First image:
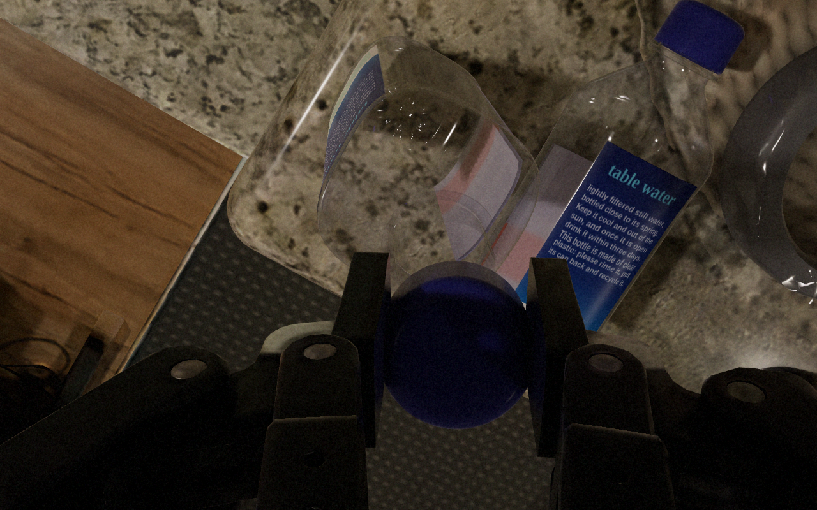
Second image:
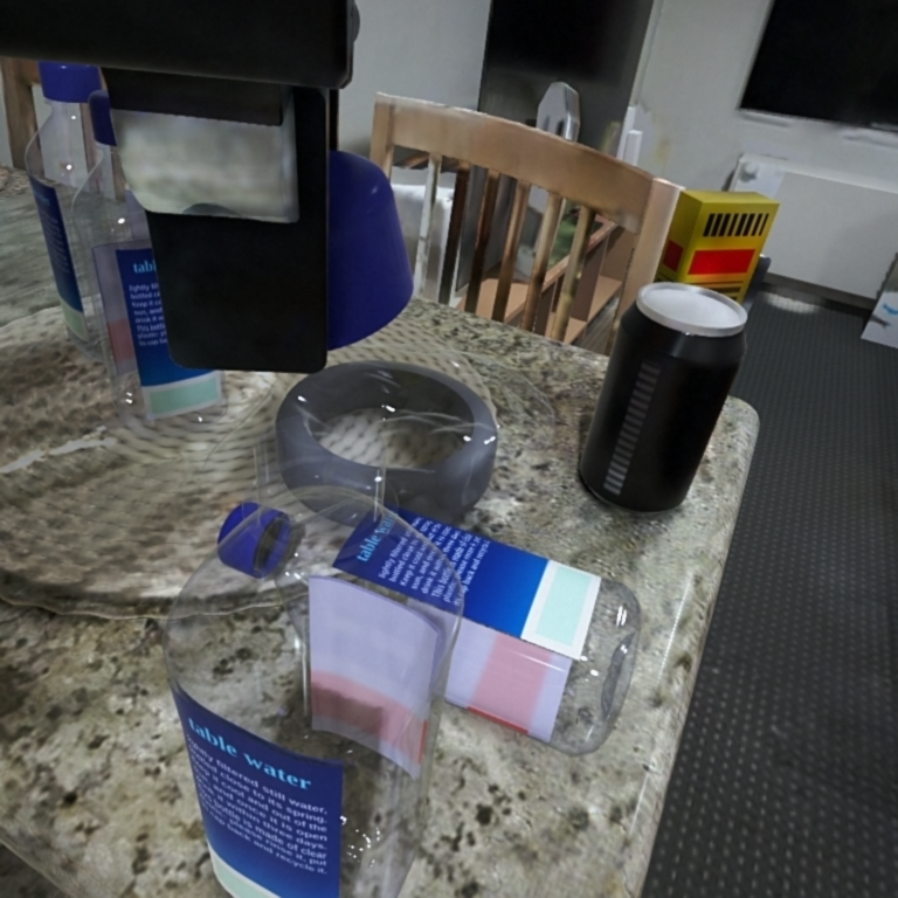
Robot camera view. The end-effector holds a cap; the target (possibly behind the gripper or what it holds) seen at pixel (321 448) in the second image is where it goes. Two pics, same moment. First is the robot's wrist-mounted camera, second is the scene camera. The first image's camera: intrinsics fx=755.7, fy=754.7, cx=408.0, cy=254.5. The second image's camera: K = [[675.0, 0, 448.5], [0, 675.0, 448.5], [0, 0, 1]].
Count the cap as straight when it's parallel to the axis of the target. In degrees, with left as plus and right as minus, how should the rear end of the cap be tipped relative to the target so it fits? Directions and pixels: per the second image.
-15.5°
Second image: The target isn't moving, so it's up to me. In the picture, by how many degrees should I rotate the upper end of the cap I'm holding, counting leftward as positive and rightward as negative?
-15.5°
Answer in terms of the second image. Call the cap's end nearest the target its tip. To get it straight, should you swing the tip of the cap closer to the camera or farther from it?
closer
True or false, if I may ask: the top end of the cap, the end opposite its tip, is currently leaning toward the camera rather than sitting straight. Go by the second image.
True
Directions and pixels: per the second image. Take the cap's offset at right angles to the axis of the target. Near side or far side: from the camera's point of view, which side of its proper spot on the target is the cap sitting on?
Near side
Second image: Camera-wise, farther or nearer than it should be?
Nearer
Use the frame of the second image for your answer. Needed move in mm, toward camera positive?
-2 mm
